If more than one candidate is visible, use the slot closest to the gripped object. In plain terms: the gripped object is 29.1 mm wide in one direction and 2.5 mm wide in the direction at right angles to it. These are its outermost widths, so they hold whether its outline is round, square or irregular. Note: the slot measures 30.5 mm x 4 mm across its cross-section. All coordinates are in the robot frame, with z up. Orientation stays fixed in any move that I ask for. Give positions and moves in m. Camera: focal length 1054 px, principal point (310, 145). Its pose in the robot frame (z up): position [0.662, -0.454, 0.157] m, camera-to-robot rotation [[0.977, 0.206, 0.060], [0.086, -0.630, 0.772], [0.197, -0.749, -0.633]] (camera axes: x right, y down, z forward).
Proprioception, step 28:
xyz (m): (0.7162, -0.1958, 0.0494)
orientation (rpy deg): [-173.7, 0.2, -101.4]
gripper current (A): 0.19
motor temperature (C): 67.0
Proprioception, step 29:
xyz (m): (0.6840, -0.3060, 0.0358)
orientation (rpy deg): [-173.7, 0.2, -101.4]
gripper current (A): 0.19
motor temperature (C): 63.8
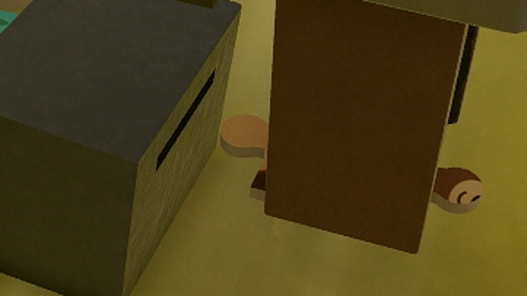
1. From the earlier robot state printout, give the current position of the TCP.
(0.6840, -0.3060, 0.0358)

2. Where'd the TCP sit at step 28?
(0.7162, -0.1958, 0.0494)
